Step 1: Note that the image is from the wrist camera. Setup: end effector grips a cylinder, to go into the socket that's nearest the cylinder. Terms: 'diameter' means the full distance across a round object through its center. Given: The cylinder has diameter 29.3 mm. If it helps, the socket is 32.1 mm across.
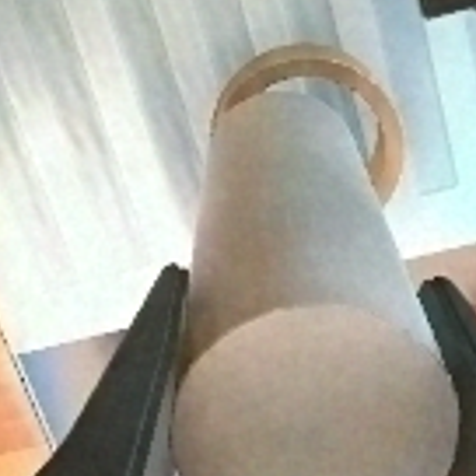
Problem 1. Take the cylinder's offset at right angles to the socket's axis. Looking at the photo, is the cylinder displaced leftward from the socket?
Yes

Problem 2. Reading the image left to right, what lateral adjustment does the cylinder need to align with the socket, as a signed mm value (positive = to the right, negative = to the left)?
+5.3 mm

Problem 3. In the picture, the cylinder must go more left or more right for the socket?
More right

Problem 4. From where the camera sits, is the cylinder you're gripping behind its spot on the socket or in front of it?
In front

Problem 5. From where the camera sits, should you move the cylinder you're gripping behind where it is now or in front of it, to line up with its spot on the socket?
Behind

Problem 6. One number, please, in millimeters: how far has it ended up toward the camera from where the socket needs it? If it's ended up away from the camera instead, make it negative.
+2.3 mm
